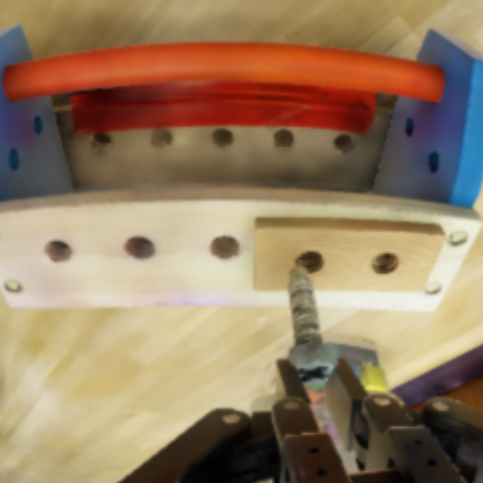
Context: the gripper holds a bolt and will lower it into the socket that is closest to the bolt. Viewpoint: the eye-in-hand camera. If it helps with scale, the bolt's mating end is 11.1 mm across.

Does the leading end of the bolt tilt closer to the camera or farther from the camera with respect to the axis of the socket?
Closer

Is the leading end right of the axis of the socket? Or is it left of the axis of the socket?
Left

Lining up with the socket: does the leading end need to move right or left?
Right

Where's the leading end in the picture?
(298, 271)

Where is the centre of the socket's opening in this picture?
(309, 262)

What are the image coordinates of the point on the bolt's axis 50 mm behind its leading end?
(312, 372)

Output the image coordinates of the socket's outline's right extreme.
(324, 260)

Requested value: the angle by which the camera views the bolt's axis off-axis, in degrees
51°

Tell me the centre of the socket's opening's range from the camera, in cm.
20.1 cm

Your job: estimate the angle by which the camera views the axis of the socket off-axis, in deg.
45°

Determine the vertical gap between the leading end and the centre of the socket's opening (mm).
5.6 mm

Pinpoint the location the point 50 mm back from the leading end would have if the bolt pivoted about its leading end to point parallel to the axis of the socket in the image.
(311, 366)

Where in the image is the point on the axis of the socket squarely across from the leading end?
(311, 271)

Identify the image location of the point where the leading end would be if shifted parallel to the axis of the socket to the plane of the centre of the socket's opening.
(296, 263)
